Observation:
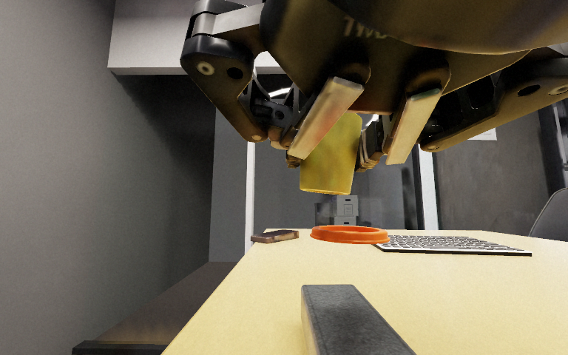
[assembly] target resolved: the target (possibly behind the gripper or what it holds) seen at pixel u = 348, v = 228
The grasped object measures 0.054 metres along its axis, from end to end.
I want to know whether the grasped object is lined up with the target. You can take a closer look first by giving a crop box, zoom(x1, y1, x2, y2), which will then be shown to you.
zoom(220, 100, 410, 290)
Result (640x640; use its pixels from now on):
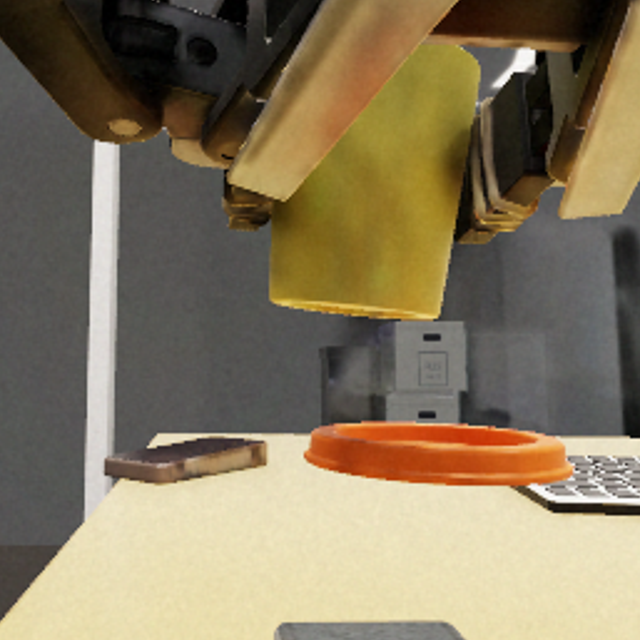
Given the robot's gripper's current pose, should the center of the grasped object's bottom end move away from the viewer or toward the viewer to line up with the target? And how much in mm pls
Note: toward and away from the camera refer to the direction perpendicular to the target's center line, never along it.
Unclear from this view: somewhere between 6.0 mm toward and 12.0 mm away. I'd look again from closer, or from another side.
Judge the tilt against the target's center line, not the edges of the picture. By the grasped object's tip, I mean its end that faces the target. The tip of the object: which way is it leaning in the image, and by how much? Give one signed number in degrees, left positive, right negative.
6°
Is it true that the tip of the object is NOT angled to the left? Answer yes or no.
no
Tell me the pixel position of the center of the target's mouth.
(432, 434)
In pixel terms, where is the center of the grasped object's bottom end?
(352, 310)
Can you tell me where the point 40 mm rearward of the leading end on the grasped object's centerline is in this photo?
(368, 132)
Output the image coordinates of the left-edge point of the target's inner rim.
(334, 431)
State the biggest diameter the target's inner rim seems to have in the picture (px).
200 px
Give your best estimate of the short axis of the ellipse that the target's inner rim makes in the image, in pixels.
20 px
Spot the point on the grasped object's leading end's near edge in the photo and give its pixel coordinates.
(347, 304)
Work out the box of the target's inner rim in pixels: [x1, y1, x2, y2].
[336, 425, 536, 446]
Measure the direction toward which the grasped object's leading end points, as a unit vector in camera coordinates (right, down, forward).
[-0.11, 0.99, -0.11]
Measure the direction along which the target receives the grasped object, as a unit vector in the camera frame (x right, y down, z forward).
[-0.01, 0.99, -0.12]
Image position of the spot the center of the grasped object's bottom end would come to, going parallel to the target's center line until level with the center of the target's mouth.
(354, 431)
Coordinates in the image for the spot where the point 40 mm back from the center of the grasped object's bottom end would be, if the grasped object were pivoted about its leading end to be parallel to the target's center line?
(349, 131)
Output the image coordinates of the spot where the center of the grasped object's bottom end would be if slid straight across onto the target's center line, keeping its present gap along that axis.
(428, 309)
